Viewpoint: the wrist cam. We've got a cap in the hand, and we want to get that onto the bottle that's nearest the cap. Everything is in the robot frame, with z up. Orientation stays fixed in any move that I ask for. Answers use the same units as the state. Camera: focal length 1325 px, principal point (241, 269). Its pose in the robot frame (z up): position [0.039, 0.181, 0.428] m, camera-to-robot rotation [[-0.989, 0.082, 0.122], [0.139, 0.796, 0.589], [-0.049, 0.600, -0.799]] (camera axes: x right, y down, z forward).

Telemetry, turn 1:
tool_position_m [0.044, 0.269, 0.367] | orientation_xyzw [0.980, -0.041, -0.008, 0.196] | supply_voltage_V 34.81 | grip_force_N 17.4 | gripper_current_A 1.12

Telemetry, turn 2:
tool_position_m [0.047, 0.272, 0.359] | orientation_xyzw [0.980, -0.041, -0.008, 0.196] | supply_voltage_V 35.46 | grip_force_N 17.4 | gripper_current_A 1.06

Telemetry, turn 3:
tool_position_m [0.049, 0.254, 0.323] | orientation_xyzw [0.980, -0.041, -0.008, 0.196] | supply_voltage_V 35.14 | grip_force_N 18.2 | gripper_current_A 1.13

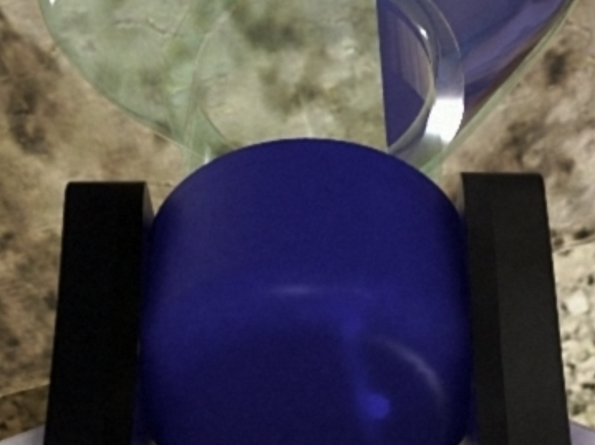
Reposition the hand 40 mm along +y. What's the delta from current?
[0.000, 0.040, 0.000]
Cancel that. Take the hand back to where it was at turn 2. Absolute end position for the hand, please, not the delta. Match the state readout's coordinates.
[0.047, 0.272, 0.359]
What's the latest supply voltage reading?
35.14 V
